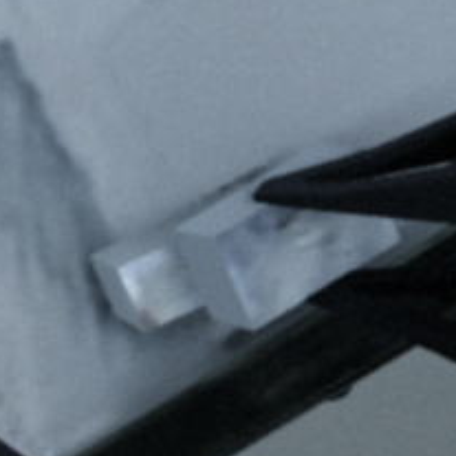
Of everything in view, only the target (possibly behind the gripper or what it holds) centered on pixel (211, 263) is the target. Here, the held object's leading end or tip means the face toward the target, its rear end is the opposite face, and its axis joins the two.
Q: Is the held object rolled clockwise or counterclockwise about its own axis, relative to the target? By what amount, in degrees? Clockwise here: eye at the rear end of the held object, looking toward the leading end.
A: 0 deg

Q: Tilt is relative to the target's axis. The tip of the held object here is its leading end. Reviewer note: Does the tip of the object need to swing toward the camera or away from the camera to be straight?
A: The tip needs to swing 6° away from the camera.

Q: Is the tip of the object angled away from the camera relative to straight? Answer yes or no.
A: no

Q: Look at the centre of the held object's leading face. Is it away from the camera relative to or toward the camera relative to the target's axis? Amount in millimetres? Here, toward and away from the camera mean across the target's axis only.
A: away, 7.3 mm

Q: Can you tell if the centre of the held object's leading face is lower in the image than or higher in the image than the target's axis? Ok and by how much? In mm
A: higher, 20.6 mm

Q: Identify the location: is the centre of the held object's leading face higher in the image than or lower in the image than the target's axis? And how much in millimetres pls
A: higher, 20.6 mm

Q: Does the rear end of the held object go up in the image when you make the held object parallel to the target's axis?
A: no

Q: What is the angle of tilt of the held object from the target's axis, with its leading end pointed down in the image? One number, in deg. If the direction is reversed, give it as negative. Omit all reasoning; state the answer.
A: 7
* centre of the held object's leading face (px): (262, 231)
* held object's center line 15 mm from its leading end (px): (302, 237)
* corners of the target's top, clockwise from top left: (116, 268), (280, 190), (307, 257), (145, 333)
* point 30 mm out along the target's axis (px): (277, 286)
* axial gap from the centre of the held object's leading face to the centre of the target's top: 7.7 mm
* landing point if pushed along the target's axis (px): (246, 226)
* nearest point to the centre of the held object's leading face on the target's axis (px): (227, 268)
